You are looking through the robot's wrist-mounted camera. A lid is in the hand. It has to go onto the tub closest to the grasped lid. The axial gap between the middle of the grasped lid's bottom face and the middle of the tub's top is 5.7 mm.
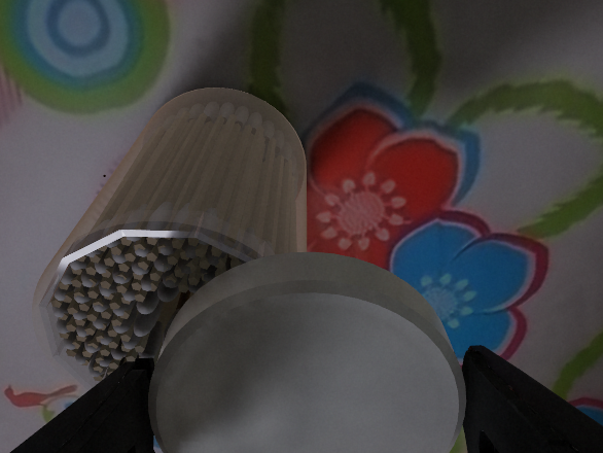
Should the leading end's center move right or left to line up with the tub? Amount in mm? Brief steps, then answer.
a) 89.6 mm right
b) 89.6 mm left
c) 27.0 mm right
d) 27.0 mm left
Leading end at (307, 377), tub at (171, 335)
Gap along the axis ≈ 5.7 mm
Pushed straight on, it lands at (306, 353)
Its miss has a component of 136.8 px right
Scale that way ≈ 5.07 px/mm
Offset = 136.8 / 5.07 = 27.0 mm
Answer: d
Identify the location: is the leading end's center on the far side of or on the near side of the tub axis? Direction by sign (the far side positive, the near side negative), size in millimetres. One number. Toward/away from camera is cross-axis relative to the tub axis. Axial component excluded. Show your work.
Leading end at (307, 377), tub at (171, 335)
Gap along the axis ≈ 5.7 mm
Pushed straight on, it lands at (306, 353)
Its miss has a component of 1.3 px to the far side
Scale that way ≈ 3.68 px/mm
Offset = 1.3 / 3.68 = 0.4 mm
Answer: 0.4
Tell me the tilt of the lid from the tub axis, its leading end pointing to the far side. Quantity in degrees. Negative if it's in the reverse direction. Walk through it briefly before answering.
If it were straight, the lid would be seen about 50° from end-on
It's seen about 45° from end-on
Its back end leans 50 - 45 = 5° to the near side, so its leading end points to the far side
Answer: 5
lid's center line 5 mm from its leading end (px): (308, 398)
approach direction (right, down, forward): [0.01, -0.44, 0.90]
